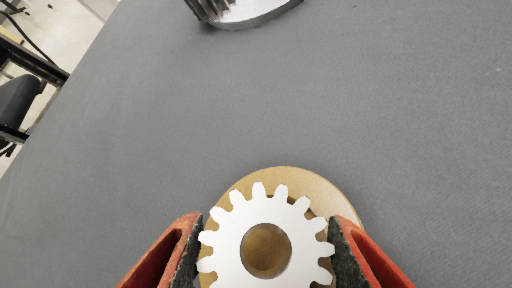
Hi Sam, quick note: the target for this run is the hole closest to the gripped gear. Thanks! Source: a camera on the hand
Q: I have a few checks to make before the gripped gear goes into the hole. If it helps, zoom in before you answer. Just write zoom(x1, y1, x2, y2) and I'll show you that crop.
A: zoom(160, 58, 390, 288)
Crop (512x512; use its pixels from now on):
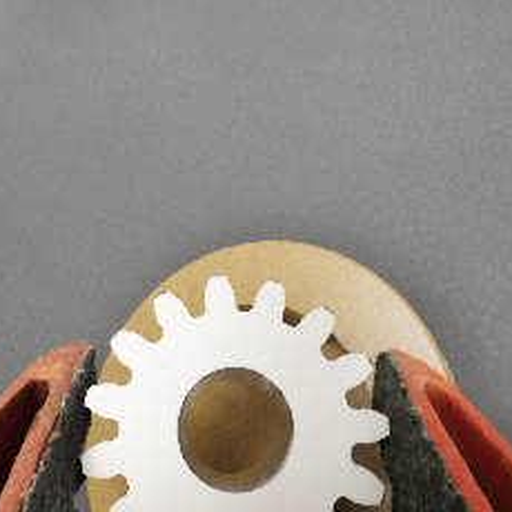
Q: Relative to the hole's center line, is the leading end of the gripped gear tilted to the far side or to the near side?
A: Far side
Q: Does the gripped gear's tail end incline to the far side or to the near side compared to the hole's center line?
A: Near side
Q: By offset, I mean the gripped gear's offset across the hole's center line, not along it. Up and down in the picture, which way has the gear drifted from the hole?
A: Down
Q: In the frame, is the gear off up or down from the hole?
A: down
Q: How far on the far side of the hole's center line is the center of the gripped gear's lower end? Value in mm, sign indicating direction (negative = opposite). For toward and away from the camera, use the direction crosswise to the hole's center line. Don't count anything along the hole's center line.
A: -0.3
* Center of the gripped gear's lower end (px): x=228, y=425
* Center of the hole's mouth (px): x=249, y=426
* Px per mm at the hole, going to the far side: 4.9
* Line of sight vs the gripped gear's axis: 2°
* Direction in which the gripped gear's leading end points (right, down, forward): [-0.02, 0.36, 0.93]
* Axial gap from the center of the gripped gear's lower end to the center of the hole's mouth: 10.6 mm
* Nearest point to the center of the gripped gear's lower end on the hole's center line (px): x=227, y=420
